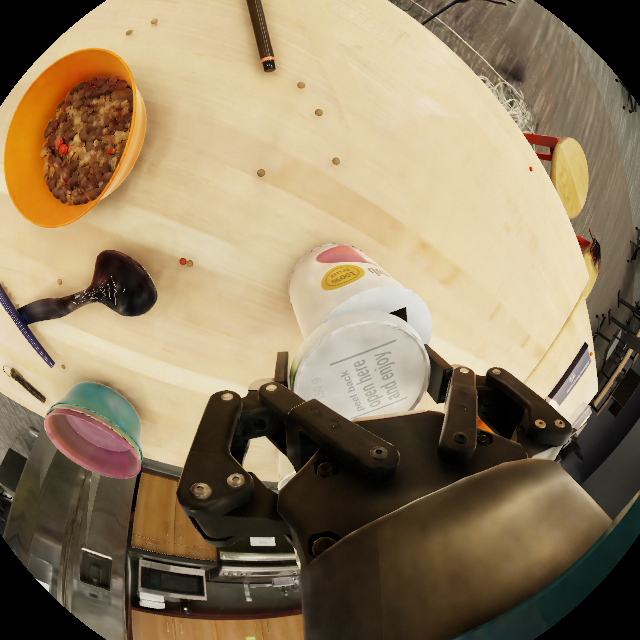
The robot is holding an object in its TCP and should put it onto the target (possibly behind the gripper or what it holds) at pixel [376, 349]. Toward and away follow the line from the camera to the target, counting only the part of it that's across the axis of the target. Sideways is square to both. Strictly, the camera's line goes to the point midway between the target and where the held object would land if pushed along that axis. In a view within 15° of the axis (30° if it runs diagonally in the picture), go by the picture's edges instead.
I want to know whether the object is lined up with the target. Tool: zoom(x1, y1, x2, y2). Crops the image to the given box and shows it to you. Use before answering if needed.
zoom(200, 200, 470, 470)
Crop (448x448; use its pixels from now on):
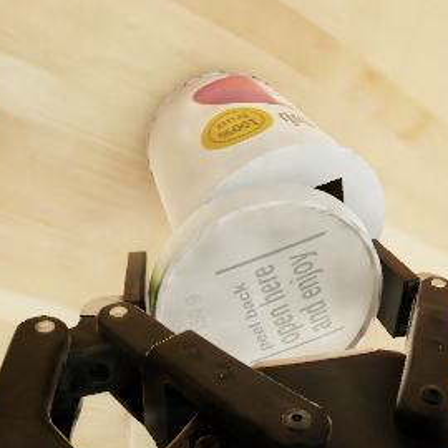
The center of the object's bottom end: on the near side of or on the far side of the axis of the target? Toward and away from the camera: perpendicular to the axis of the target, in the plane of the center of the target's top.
far side
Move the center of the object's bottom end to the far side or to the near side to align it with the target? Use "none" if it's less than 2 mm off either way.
near side
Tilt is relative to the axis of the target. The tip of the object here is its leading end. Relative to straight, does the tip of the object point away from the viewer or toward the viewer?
away
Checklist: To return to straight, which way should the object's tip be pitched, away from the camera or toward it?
The tip should be pitched 14° toward the camera.
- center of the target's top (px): (292, 247)
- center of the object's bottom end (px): (268, 297)
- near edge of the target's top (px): (247, 163)
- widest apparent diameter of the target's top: 221 px
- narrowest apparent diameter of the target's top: 160 px
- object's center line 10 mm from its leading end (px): (275, 313)
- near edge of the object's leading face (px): (208, 202)
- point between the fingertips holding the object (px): (251, 257)
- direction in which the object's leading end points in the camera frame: [-0.10, -0.32, 0.94]
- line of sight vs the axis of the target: 45 degrees
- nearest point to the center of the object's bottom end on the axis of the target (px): (304, 264)
